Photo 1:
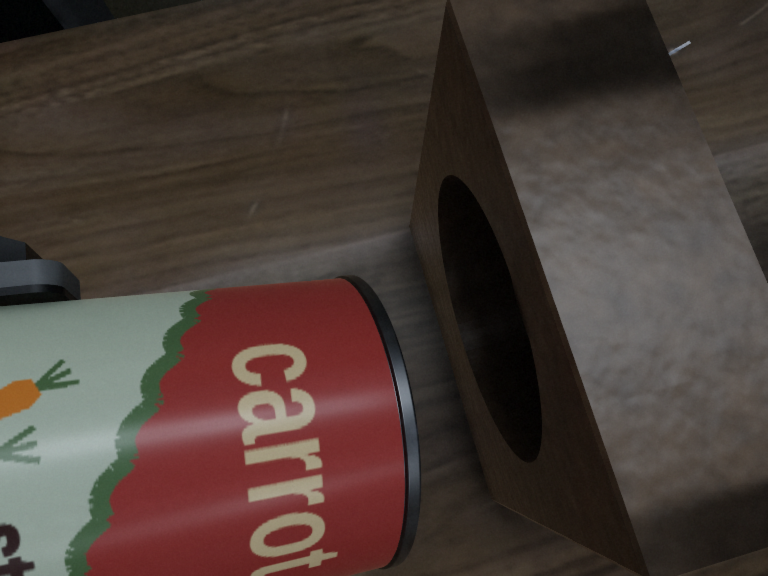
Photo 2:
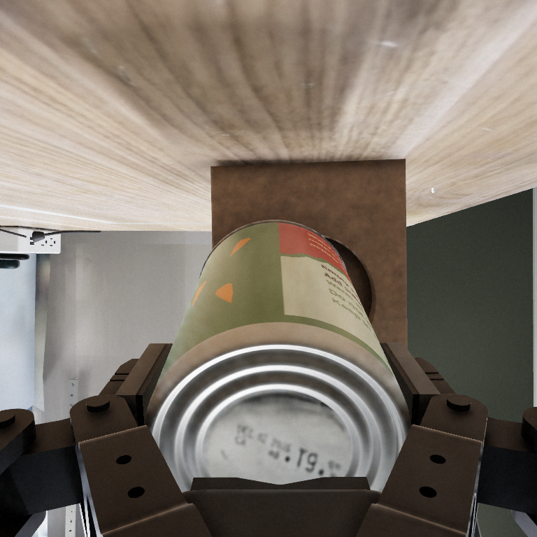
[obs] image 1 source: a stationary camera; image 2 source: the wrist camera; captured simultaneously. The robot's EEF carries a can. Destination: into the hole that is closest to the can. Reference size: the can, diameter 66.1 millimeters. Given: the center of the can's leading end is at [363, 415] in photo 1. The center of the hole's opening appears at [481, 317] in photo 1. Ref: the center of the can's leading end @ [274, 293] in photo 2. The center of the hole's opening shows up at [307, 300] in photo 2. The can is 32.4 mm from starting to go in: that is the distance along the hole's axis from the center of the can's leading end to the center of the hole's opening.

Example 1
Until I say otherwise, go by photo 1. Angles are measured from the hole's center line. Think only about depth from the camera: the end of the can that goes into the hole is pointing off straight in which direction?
Away from the camera
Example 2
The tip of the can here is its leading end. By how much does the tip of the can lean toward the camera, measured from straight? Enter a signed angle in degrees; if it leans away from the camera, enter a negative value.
-17°
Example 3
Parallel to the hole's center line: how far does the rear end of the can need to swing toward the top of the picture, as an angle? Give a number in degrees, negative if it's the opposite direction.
-7
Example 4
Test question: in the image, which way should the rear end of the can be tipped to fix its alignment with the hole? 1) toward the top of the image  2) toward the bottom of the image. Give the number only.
2
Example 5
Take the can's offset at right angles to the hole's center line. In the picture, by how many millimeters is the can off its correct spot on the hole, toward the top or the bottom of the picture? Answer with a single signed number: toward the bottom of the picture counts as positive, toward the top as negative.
+14.5 mm
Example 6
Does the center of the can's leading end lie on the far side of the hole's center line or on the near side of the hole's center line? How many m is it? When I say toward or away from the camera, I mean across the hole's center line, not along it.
0.0051 m to the far side
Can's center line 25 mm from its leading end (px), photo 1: [256, 433]
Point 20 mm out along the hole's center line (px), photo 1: [399, 340]
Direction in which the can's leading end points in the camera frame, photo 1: [0.93, -0.08, 0.35]
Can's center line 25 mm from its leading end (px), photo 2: [274, 317]
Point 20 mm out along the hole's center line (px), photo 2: [307, 304]
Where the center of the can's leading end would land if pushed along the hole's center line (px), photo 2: [280, 288]
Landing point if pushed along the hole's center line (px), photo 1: [495, 378]
